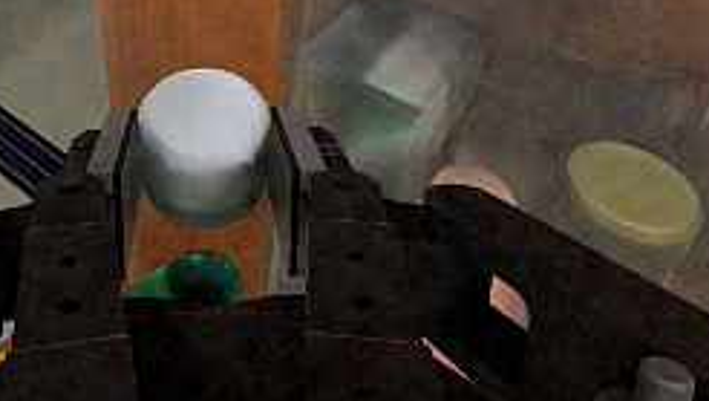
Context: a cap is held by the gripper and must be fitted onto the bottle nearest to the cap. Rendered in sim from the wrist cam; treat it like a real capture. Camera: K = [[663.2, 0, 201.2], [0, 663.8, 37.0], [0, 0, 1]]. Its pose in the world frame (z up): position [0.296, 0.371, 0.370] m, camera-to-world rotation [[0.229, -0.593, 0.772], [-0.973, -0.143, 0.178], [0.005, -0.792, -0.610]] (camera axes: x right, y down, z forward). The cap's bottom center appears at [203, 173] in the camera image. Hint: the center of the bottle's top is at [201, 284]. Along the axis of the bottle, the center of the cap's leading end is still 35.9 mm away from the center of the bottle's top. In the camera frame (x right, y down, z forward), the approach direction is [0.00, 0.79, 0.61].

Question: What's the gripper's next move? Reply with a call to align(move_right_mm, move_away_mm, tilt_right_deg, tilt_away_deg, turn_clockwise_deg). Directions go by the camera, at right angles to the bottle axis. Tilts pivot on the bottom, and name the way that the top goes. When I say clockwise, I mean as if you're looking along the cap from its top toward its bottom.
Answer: align(-0.3, -8.1, 0, 6, 0)
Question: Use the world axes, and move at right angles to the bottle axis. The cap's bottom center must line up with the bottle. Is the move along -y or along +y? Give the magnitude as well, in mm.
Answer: 1 mm -y
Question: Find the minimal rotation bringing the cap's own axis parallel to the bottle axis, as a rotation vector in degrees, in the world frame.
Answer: [-1, 6, 0]
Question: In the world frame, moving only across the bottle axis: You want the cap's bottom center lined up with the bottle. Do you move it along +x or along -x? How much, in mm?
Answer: 8 mm -x
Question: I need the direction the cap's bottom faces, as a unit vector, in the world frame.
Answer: [0.10, 0.02, -0.99]
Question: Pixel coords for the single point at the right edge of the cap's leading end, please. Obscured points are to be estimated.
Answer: [265, 174]
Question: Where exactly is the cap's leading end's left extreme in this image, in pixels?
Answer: [141, 173]
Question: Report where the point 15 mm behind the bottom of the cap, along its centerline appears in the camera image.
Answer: [204, 136]
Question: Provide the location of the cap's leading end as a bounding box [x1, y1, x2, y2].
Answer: [141, 124, 265, 229]
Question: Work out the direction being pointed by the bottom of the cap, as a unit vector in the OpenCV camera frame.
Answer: [0.00, 0.72, 0.69]
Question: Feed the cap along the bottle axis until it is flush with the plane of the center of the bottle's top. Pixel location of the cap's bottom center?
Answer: [202, 258]
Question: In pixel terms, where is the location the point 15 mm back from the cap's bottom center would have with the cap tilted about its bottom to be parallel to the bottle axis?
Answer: [204, 131]
